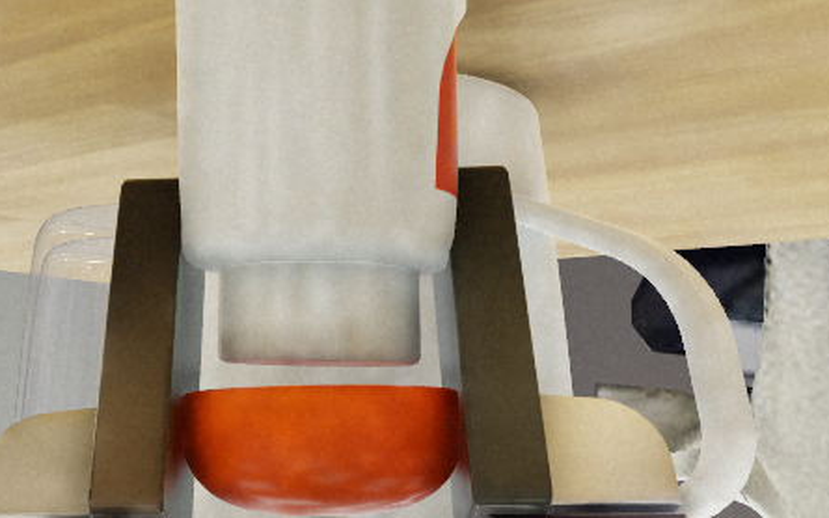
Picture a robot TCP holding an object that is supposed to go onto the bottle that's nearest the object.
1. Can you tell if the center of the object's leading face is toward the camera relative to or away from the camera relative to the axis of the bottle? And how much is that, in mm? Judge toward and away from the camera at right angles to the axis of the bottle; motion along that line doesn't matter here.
Can't tell exactly from this view: somewhere between 17 mm toward and 10 mm away. I'd look again from closer, or from another side.
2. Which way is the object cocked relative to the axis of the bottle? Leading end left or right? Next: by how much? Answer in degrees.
left, 2°
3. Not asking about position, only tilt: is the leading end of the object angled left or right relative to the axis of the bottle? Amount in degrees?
left, 2°
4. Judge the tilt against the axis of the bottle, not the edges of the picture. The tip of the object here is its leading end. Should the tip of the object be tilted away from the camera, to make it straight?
No
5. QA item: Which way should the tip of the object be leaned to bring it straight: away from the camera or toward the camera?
The tip should be leaned 3° toward the camera.
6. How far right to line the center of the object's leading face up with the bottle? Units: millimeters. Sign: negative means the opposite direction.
0
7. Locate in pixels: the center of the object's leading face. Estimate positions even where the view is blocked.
(320, 393)
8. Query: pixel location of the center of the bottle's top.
(318, 363)
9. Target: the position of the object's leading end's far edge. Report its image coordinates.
(320, 400)
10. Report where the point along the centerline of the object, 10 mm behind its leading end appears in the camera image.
(322, 492)
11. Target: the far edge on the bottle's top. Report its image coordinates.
(318, 366)
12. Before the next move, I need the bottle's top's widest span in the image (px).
204 px
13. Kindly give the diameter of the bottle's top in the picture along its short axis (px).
6 px
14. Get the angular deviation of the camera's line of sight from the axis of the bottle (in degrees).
88°
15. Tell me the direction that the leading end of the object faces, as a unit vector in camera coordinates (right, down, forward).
[-0.01, -0.96, 0.29]
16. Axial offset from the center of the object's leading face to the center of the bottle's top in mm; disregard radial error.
3 mm
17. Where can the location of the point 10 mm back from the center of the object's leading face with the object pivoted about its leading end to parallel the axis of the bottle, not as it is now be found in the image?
(319, 492)
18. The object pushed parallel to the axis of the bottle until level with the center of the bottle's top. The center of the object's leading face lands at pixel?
(320, 363)
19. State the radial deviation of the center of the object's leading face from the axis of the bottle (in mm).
2 mm
